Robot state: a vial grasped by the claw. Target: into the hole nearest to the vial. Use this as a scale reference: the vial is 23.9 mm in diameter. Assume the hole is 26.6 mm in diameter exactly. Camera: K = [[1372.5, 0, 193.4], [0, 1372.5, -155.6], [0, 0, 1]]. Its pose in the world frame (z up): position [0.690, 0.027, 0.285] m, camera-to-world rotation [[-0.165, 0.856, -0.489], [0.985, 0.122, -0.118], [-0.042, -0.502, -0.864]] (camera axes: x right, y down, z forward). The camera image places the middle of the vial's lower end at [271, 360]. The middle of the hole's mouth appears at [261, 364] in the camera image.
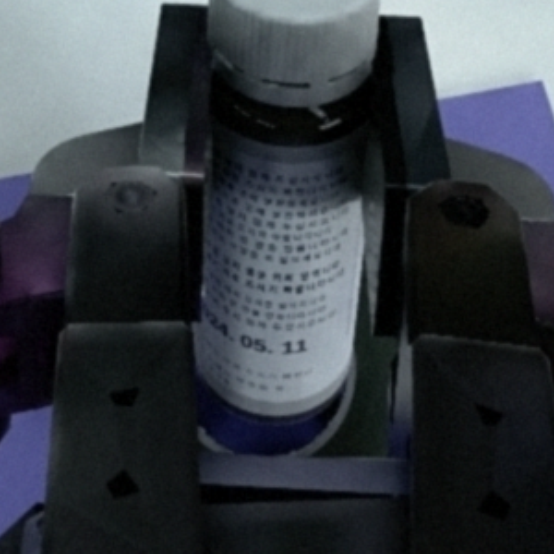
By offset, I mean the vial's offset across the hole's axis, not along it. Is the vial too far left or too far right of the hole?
right
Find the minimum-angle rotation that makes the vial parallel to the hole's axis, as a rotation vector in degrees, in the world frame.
[-2, 26, 0]
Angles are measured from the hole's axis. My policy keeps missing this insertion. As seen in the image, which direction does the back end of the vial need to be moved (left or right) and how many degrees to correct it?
Left, 3 degrees
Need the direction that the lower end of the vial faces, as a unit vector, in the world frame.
[0.44, 0.03, -0.90]
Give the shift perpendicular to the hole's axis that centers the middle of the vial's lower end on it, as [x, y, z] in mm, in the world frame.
[-0.5, -1.6, 0.0]
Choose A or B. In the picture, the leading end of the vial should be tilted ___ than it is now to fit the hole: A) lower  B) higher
B
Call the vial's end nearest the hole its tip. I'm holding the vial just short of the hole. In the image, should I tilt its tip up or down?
Up
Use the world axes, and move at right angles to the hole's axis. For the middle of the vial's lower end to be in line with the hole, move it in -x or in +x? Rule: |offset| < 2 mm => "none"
none
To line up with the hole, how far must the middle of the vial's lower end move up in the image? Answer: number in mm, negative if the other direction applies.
0.8
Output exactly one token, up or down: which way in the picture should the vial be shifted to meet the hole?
up
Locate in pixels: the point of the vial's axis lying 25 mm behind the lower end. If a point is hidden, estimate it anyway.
[278, 252]
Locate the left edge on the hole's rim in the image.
[177, 364]
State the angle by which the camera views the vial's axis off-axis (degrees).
36
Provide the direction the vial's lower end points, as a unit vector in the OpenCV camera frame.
[-0.01, 0.83, 0.56]
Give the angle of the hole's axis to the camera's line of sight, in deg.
9
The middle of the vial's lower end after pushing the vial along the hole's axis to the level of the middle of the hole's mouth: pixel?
[271, 369]
